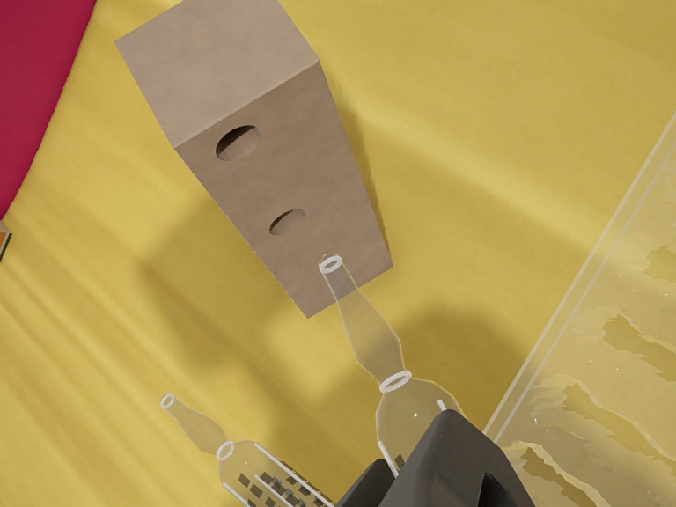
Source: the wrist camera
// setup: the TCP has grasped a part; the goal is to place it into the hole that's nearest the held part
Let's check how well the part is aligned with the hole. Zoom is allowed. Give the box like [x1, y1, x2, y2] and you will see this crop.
[220, 160, 440, 380]
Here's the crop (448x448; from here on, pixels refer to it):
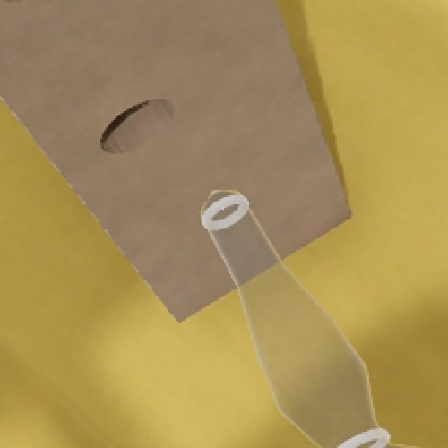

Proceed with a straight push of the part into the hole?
No. Swing the part's tail end 2° right and 3° away from the camera, pivoting on its leading end. Shift the part 3.2 mm left and 2.4 mm toward the camera. Then push it straight in.

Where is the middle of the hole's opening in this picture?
x=137, y=126

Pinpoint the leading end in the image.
x=213, y=190

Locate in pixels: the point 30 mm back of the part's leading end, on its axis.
x=347, y=433

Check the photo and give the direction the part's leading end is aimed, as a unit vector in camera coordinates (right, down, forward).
[-0.44, -0.77, 0.46]

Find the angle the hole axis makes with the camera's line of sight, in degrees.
62°

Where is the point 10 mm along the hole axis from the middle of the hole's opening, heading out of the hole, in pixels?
x=182, y=200

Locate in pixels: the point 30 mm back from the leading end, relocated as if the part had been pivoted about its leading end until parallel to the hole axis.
x=361, y=430

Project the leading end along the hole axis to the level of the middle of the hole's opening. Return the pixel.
x=169, y=119
